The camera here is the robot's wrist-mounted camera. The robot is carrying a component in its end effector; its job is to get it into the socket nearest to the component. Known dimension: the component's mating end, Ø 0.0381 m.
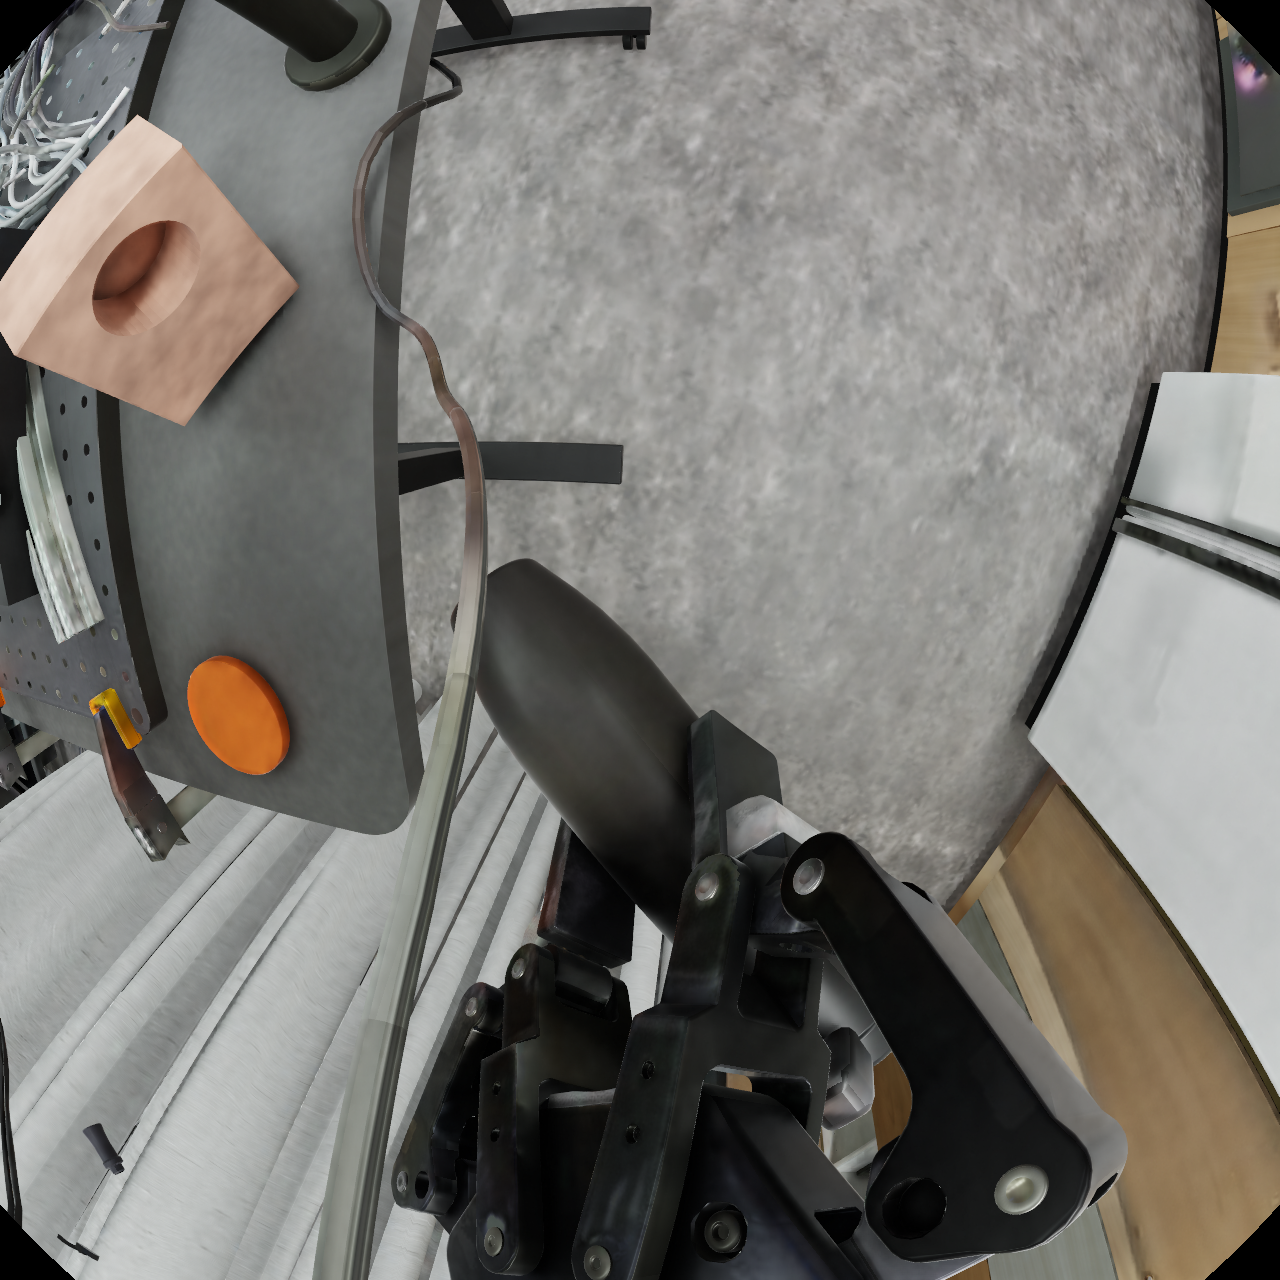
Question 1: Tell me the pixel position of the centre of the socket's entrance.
x=147, y=279
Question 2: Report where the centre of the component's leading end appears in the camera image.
x=490, y=588
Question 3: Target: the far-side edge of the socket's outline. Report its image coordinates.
x=176, y=307
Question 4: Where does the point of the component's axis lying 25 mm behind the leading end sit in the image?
x=553, y=672
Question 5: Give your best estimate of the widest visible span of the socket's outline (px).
133
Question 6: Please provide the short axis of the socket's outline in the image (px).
86
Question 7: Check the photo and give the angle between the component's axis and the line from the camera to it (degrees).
73.6
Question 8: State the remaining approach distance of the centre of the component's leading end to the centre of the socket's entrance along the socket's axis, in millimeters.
153.0 mm
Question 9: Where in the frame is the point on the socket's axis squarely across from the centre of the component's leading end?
x=485, y=594
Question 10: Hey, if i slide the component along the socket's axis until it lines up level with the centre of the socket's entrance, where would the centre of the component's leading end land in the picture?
x=153, y=276
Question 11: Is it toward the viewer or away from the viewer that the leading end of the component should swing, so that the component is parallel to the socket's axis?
Toward
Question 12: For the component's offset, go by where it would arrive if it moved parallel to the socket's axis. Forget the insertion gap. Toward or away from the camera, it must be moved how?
Toward the camera
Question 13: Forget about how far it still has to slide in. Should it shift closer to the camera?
Yes
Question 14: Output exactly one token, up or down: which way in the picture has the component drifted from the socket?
up
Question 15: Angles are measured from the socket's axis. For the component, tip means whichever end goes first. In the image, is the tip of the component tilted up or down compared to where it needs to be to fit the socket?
up
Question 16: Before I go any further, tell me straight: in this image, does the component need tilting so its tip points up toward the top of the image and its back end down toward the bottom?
No
